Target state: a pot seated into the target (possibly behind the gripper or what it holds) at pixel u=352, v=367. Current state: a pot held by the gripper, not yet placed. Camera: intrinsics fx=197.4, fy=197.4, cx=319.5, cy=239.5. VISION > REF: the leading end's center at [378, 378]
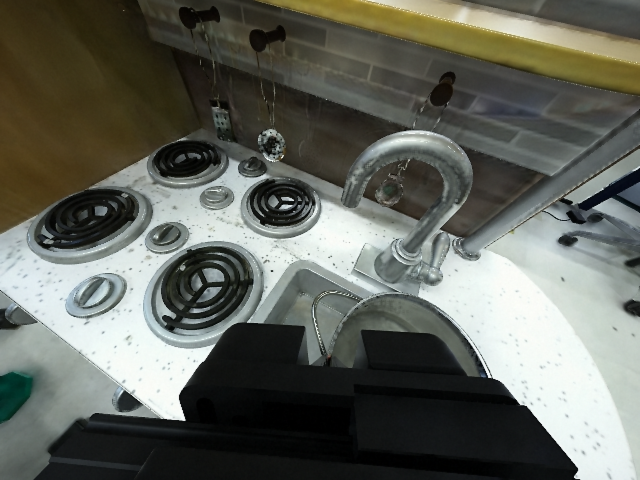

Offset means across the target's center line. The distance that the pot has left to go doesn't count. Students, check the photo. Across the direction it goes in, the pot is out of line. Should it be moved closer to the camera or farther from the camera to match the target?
Closer
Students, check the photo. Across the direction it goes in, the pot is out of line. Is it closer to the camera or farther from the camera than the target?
Farther
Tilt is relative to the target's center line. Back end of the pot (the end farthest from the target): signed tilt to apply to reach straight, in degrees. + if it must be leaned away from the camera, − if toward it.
-4°
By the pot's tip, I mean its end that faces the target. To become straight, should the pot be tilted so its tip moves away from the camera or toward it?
It should be tilted so its tip moves away from the camera.
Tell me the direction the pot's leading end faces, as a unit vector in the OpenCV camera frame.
[-0.18, 0.53, 0.83]
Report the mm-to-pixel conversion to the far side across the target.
0.9
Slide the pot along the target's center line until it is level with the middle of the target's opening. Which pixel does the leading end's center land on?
[367, 377]
